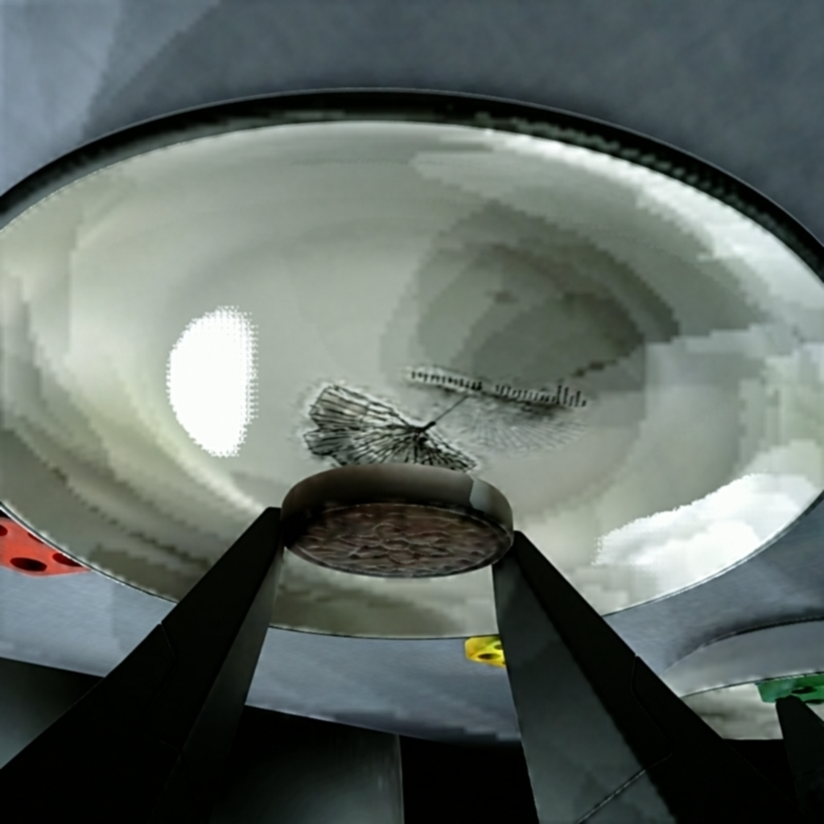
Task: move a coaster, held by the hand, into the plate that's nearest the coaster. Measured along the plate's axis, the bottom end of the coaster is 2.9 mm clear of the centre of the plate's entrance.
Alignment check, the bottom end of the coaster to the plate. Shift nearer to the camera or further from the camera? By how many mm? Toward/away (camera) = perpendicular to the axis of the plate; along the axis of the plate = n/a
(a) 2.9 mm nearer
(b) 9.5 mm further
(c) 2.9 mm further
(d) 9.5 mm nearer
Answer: b
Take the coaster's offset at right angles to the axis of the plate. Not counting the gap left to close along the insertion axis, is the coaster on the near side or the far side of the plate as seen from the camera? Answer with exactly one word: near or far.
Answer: near
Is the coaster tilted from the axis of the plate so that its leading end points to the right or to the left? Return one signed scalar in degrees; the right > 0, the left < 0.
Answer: 1
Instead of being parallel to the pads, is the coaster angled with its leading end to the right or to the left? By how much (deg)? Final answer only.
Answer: 0°
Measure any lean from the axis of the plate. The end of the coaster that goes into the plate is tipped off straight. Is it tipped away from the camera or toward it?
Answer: toward
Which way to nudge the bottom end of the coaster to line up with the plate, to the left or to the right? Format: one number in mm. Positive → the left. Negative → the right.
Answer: -0.7
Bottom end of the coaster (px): (397, 511)
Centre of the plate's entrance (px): (400, 520)
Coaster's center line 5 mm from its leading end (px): (396, 534)
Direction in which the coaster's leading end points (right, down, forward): [0.03, -0.84, 0.55]
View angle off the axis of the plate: 62°
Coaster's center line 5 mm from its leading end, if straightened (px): (396, 533)
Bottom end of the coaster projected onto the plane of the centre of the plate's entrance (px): (397, 498)
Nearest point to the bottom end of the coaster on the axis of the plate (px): (400, 531)
